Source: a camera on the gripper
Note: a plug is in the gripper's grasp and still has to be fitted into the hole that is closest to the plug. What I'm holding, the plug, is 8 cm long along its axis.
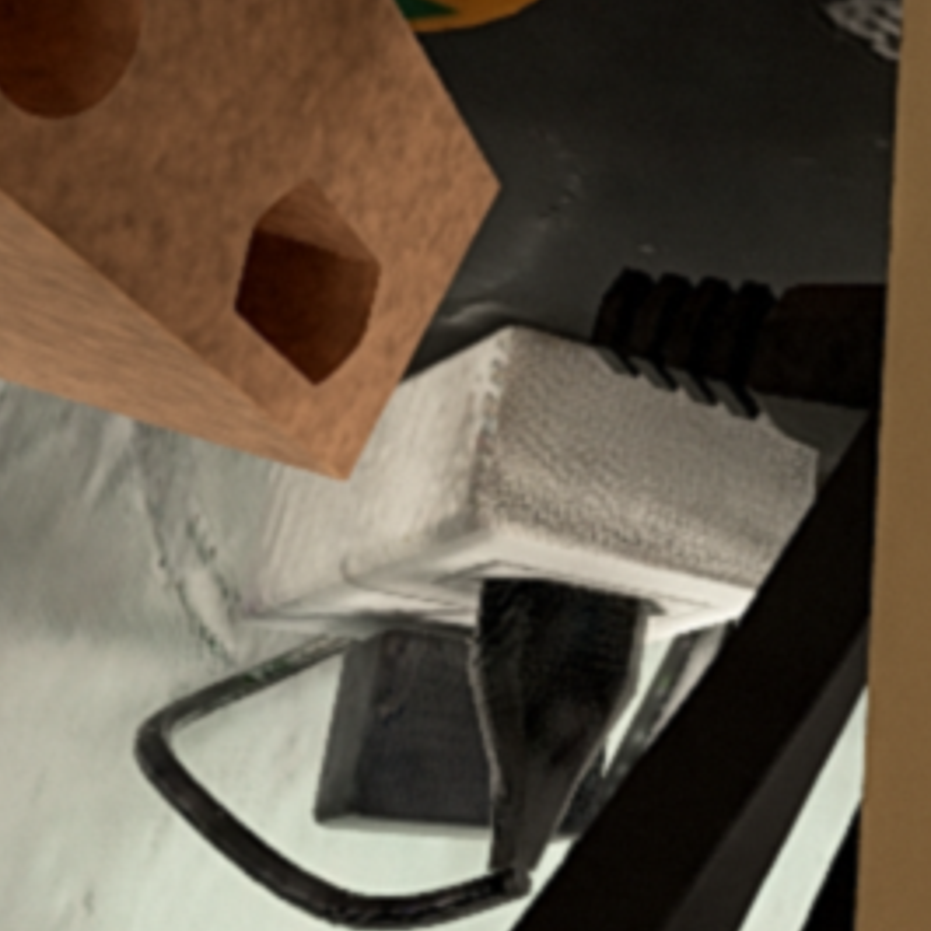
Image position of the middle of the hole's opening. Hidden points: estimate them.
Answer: (313, 286)

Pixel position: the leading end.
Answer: (621, 321)

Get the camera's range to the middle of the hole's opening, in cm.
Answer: 16.7 cm

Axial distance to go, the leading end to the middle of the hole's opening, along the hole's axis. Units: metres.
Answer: 0.0296 m

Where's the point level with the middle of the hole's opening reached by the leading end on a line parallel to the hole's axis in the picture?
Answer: (349, 239)

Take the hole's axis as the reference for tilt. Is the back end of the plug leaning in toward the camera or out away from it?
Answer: toward

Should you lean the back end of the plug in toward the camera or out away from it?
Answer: away

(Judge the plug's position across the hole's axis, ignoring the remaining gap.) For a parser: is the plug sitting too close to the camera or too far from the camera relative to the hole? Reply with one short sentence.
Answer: It is too far from the camera.

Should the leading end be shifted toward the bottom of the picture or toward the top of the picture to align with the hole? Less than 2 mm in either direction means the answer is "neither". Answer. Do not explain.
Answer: Down

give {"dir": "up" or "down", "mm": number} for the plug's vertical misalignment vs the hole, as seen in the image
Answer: {"dir": "up", "mm": 5.7}

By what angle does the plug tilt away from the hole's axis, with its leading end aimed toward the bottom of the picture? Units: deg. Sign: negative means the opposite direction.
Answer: +3
